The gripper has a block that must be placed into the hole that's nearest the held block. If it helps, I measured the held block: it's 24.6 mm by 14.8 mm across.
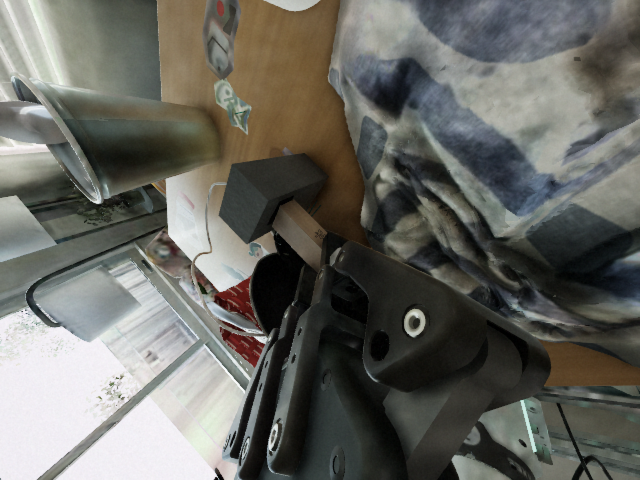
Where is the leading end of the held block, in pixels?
(282, 213)
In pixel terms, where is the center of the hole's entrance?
(280, 210)
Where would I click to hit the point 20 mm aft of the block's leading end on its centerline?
(300, 231)
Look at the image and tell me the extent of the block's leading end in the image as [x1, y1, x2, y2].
[271, 198, 294, 226]
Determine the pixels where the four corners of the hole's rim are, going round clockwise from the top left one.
(279, 201), (294, 195), (280, 218), (266, 226)
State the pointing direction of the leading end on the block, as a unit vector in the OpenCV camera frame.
[-0.70, -0.71, 0.11]
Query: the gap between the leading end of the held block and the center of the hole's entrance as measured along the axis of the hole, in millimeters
2.5
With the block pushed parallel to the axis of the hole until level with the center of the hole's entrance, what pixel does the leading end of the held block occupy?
(280, 210)
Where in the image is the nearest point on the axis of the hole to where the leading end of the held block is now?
(282, 213)
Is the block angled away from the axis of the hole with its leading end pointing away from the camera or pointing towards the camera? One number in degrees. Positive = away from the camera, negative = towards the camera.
+3
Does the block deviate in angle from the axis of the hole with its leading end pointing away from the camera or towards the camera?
Away
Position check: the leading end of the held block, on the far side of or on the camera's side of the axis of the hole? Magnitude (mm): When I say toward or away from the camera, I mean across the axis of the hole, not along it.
Unclear from this view: somewhere between 5.0 mm to the camera's side and 6.0 mm to the far side. I'd look again from closer, or from another side.
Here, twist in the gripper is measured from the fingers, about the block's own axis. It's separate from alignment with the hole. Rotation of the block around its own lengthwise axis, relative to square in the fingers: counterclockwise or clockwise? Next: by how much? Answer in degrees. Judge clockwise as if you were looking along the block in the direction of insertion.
18° counterclockwise
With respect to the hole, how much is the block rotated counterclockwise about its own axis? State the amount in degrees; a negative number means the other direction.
+7
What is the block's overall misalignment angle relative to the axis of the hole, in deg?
3
